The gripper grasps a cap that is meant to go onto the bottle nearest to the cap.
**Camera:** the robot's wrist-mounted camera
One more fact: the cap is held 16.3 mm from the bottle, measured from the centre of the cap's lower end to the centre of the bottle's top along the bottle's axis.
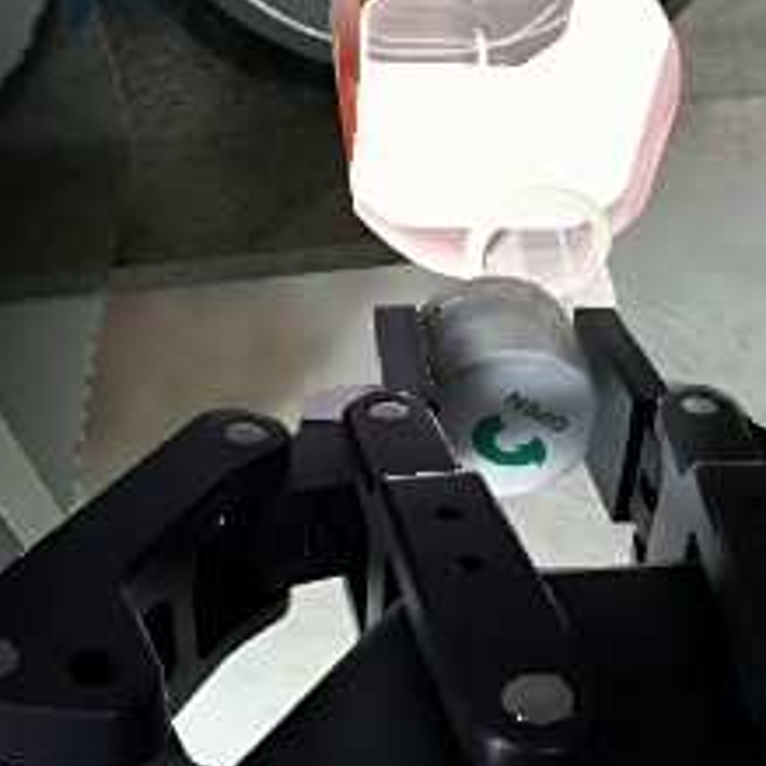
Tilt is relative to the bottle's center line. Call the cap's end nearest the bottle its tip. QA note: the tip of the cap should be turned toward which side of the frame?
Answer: Right
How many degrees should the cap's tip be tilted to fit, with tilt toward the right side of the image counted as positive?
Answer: 3°
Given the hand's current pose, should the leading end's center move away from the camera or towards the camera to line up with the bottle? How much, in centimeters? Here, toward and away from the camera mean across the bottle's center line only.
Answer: 1.52 cm away
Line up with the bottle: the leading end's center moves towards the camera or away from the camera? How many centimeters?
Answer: 1.52 cm away
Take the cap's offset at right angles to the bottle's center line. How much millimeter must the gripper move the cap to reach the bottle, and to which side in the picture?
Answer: 14.6 mm to the right
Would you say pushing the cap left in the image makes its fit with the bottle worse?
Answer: Yes
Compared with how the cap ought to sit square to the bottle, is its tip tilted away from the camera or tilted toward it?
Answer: Away from the camera
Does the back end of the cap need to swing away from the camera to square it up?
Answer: Yes
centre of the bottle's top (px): [559, 319]
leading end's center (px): [487, 350]
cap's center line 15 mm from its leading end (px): [499, 400]
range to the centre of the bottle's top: 19.8 cm
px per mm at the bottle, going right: 5.0
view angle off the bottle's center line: 50 degrees
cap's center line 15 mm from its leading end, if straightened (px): [498, 418]
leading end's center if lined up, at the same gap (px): [575, 383]
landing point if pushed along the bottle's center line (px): [475, 285]
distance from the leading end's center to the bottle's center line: 2.11 cm
